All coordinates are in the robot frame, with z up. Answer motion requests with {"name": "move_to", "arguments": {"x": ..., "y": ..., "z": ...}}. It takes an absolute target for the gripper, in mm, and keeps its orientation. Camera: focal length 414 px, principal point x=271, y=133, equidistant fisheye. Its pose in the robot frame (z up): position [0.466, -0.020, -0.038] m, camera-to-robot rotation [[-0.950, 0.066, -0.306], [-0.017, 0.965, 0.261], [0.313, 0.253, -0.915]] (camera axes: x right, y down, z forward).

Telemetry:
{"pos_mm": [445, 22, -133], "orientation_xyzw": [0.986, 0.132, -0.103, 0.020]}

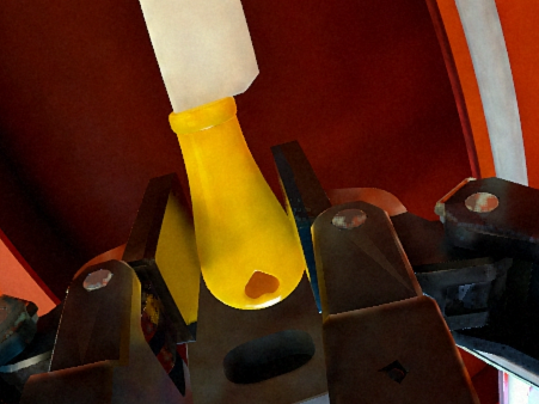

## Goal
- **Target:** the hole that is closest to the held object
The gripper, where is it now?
[445, 22, -133]
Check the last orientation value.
[0.986, 0.132, -0.103, 0.020]
